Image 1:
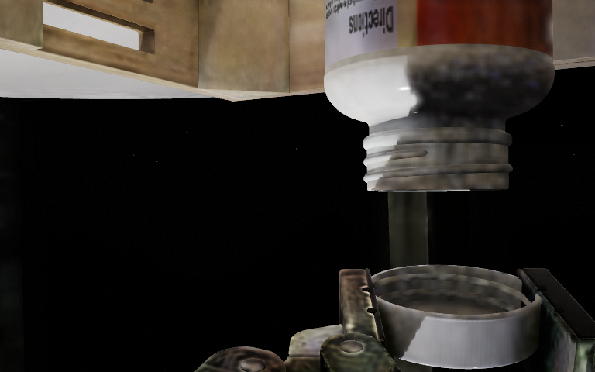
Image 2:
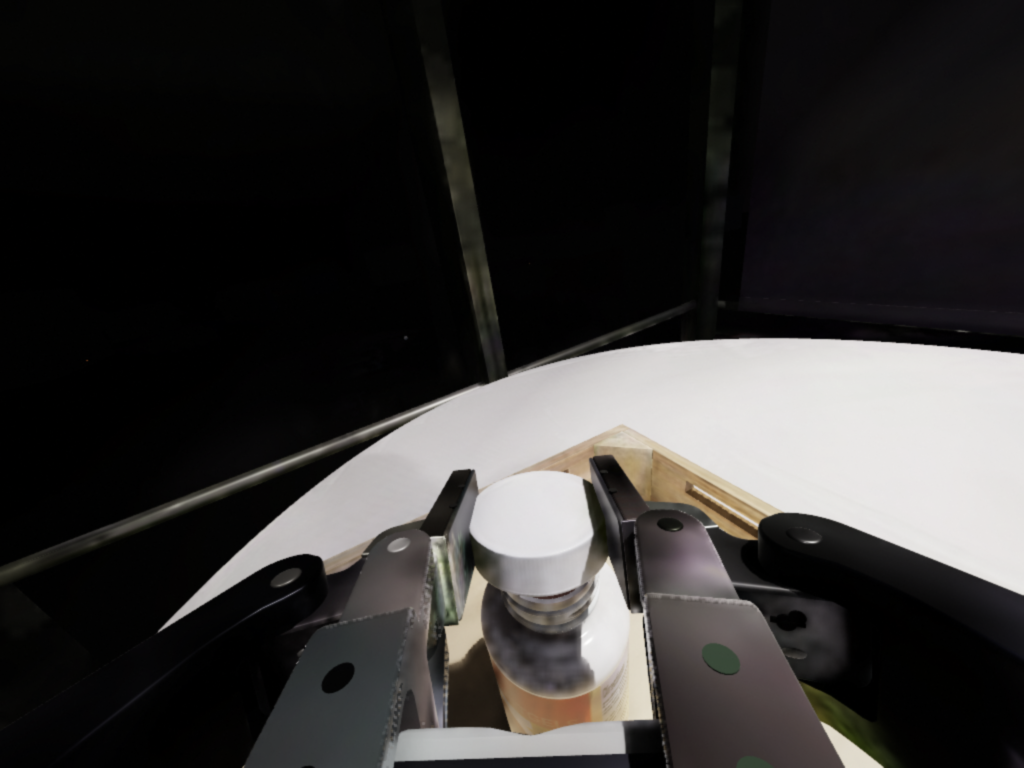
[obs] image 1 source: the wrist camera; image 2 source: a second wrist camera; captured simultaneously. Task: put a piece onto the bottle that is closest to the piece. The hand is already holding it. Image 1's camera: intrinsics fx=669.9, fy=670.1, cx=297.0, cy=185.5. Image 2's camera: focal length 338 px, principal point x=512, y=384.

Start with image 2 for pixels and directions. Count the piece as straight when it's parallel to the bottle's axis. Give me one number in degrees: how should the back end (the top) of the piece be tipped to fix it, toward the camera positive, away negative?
+10°
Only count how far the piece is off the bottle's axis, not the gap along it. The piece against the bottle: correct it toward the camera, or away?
away
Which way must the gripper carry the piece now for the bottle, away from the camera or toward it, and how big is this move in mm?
Away from the camera, 12.7 mm.
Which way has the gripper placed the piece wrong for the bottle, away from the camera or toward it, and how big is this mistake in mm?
Toward the camera, 12.7 mm.
